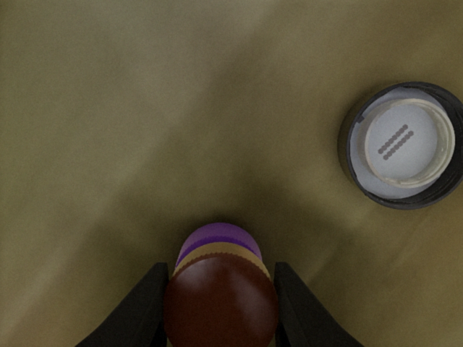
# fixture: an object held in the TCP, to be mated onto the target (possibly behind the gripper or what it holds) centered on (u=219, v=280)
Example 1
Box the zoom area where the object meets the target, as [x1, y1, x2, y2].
[140, 97, 390, 347]
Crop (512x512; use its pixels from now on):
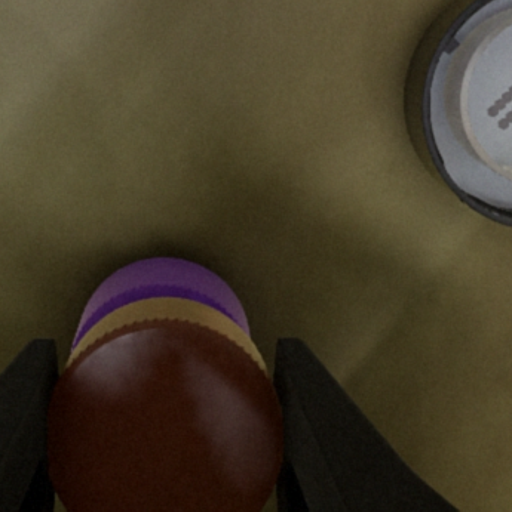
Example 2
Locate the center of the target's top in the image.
(161, 375)
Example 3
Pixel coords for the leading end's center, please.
(166, 401)
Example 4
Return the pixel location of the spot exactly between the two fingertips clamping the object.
(166, 372)
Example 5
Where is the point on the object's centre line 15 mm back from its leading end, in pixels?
(164, 436)
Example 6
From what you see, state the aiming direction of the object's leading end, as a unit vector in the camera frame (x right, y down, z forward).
[-0.01, 0.01, 1.00]
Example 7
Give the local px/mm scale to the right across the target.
6.0
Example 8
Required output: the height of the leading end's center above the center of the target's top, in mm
23.1 mm
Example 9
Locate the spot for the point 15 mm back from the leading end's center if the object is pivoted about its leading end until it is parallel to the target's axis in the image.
(162, 457)
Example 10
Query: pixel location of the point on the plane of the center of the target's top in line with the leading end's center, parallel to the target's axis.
(169, 339)
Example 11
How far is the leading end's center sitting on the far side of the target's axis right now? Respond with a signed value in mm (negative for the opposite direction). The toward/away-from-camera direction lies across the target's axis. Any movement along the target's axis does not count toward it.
-6.4
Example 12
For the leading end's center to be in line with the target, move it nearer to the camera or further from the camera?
Further
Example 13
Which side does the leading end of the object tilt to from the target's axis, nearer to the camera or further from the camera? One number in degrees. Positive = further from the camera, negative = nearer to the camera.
10
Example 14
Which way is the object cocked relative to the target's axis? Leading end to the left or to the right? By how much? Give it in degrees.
0°
